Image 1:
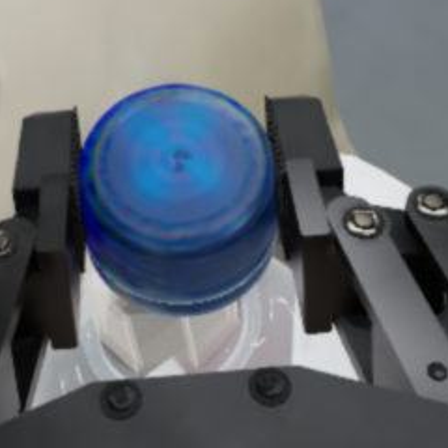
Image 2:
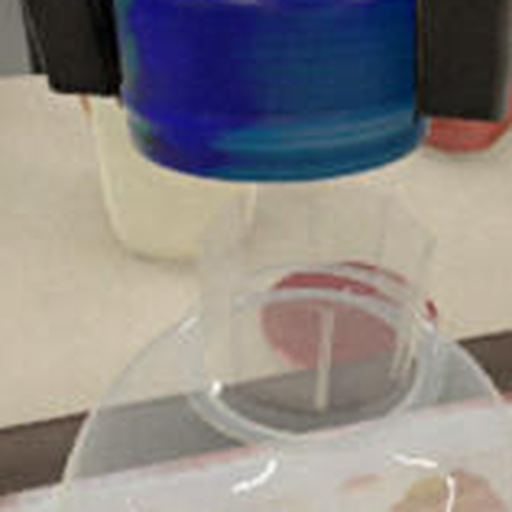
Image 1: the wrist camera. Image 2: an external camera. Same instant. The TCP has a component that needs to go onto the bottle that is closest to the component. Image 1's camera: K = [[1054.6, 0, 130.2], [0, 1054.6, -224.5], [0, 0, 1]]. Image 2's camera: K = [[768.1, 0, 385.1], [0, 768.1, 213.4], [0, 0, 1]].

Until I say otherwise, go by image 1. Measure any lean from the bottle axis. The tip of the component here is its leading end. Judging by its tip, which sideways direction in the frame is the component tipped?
Left
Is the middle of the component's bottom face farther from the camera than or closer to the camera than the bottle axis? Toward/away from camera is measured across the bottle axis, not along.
Closer
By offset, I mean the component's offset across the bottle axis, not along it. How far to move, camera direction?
4.1 mm away from the camera.
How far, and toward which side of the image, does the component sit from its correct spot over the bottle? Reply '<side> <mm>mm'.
right 5.1mm
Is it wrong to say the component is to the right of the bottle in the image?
No
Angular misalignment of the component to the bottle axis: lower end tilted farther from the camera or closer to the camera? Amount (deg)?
Farther, 7°
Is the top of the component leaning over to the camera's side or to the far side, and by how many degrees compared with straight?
To the camera's side, 7 degrees.
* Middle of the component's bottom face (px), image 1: [180, 224]
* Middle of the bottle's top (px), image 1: [155, 254]
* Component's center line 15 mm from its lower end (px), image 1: [177, 167]
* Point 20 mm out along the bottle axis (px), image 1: [136, 172]
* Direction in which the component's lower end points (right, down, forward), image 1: [0.06, 0.83, 0.56]
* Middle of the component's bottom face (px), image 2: [282, 129]
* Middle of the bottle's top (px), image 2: [319, 238]
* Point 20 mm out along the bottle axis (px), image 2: [330, 66]
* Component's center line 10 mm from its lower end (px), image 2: [278, 35]
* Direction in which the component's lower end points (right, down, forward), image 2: [-0.01, 0.91, 0.42]
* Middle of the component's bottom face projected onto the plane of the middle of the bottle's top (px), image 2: [280, 212]
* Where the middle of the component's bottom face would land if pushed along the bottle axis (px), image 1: [189, 267]
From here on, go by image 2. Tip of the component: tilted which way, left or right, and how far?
4° to the right
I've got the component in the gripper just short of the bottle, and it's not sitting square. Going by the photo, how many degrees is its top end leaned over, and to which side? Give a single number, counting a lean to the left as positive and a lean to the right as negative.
4°
